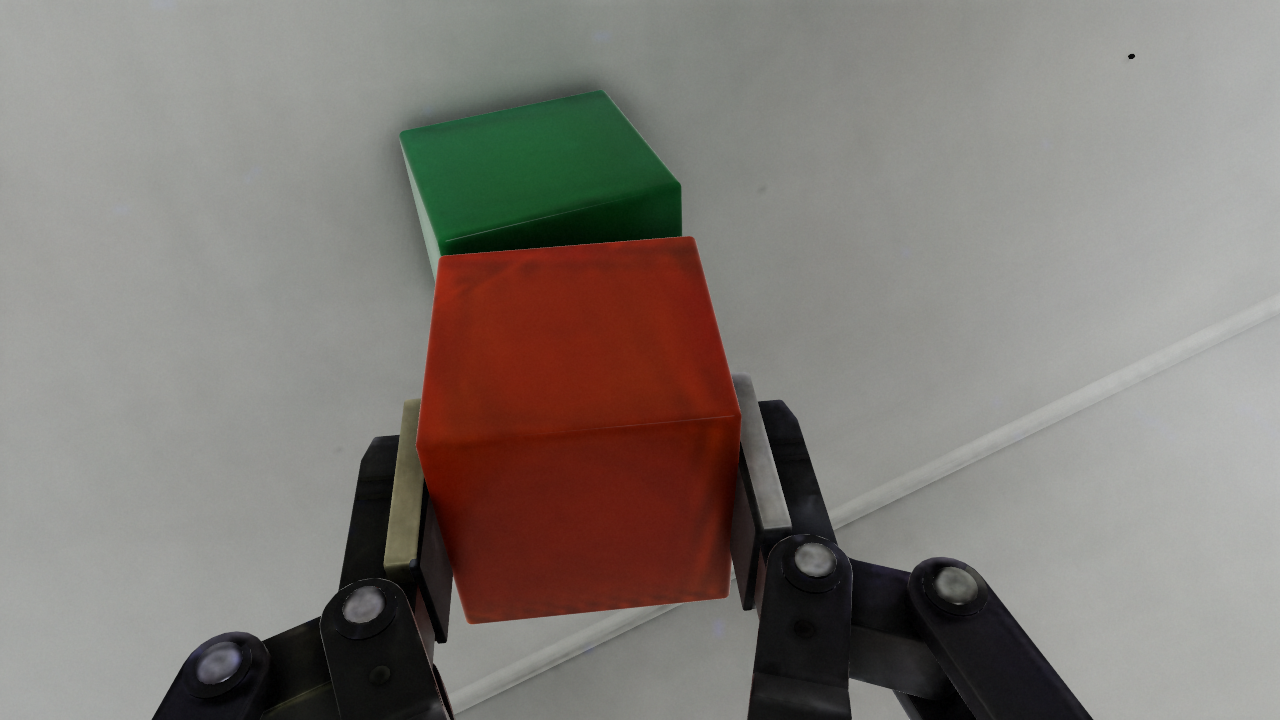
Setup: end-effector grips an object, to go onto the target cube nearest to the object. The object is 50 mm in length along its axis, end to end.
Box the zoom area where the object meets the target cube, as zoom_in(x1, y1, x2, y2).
zoom_in(270, 200, 780, 710)
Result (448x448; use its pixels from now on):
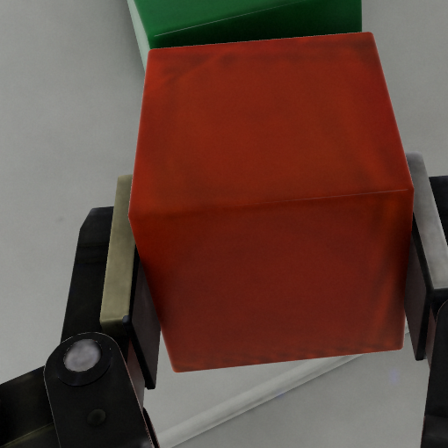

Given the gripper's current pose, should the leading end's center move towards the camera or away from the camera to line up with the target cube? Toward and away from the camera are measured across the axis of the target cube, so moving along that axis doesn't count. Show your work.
Leading end at (269, 123), target cube at (269, 95)
Gap along the axis ≈ 7.4 mm
Pushed straight on, it lands at (260, 105)
Its miss has a component of 4.8 px away from the camera
Scale that way ≈ 3.14 px/mm
Offset = 4.8 / 3.14 = 1.5 mm
Answer: Towards

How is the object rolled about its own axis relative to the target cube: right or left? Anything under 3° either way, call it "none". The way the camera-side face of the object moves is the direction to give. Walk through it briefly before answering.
Across its leading end, its midline runs from (165, 132) to (372, 114)
Matched to the target cube, that would run from (166, 134) to (372, 113)
So it's rolled about 1° right
Answer: none

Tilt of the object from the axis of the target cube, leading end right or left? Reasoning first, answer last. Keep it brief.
Leading end at (269, 123)
50 mm back along its center line: (281, 292)
If it were straight, that would be at (347, 277)
The difference has a component of 64.7 px left
At about 5.23 px/mm, that's 64.7 / 5.23 = 12.4 mm
Its rear end leans asin(12.4 / 50) = 14° that way, so its leading end points right
Answer: Right

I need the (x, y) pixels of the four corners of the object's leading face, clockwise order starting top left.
(146, 46), (373, 28), (371, 187), (181, 204)

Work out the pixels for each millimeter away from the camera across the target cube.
3.2

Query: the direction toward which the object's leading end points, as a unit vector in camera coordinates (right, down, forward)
[-0.10, -0.66, 0.75]

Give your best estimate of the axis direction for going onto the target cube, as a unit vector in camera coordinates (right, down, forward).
[-0.35, -0.61, 0.71]
